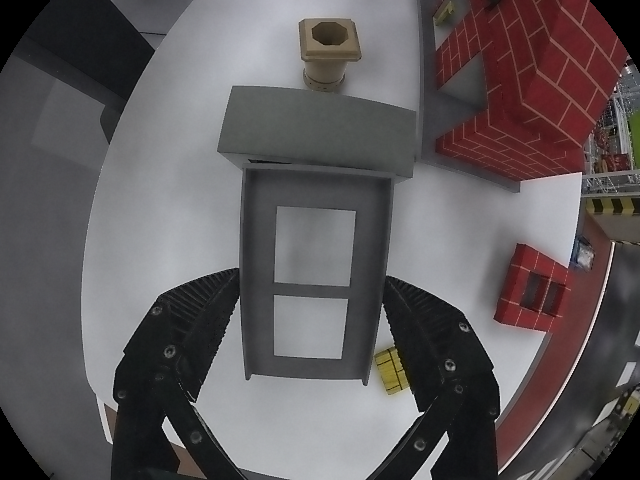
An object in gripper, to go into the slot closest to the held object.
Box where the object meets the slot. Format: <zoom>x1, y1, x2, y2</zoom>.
<zoom>170, 110, 520, 460</zoom>
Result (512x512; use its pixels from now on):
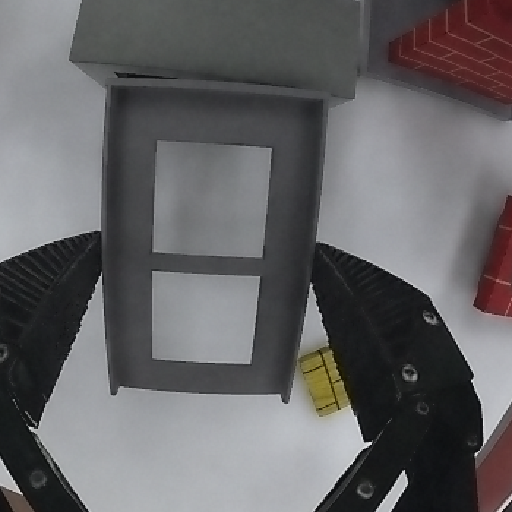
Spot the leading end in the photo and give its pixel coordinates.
(218, 86)
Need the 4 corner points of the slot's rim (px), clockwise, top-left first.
(113, 71), (306, 97), (290, 107), (126, 85)
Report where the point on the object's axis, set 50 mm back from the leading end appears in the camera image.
(209, 218)
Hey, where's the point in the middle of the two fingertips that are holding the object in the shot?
(208, 224)
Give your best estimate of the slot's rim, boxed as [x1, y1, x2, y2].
[113, 71, 306, 107]
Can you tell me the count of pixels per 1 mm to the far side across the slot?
0.5
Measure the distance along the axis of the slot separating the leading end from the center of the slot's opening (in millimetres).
3.8 mm
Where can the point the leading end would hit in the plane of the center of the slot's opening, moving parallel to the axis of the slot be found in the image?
(219, 77)
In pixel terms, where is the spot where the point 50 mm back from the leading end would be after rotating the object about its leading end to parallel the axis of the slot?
(200, 218)
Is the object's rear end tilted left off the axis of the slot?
No
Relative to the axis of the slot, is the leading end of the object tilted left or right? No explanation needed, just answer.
Left
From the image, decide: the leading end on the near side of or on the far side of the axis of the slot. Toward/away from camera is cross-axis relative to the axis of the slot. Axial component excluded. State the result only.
Near side
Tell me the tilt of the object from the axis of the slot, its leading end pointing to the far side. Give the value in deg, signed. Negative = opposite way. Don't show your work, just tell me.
-4
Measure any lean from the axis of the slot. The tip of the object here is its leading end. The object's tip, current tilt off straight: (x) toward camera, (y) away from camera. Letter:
x
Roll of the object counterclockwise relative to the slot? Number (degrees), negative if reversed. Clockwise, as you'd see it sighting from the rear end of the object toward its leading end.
1
